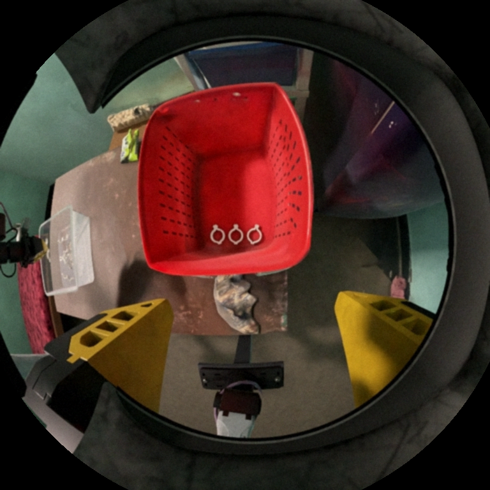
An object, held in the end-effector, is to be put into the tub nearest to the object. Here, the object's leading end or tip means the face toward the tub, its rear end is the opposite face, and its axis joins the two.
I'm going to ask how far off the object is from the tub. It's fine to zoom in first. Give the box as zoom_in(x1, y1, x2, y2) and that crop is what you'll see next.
zoom_in(0, 170, 150, 320)
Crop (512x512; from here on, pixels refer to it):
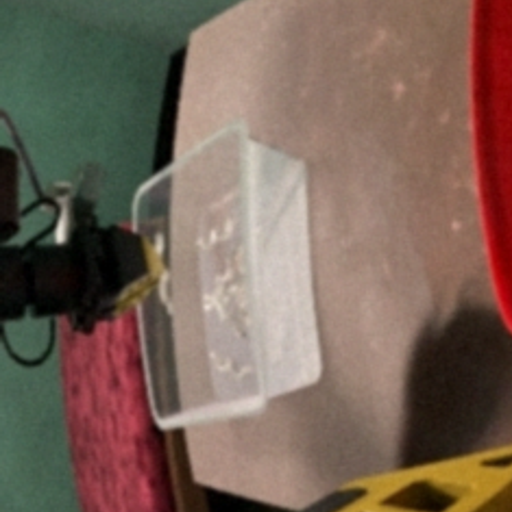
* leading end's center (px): (166, 275)
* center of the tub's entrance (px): (184, 285)
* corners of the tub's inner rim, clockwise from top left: (135, 197), (240, 121), (266, 402), (157, 421)
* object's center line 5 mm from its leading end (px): (162, 276)
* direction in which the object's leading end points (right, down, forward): [0.10, -0.02, 0.99]
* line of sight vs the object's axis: 66°
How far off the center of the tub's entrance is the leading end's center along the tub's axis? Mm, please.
Hard to tell at this size: roughly 0 to 39 mm. A closer look would help.
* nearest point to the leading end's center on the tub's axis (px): (183, 285)
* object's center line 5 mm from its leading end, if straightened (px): (162, 275)
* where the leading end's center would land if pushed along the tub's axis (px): (167, 275)
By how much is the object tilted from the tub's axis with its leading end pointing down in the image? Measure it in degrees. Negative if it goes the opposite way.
-2
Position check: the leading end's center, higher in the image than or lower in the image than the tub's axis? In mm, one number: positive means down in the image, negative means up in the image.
-9
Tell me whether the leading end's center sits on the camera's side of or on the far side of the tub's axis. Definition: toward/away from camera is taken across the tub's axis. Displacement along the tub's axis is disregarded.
far side
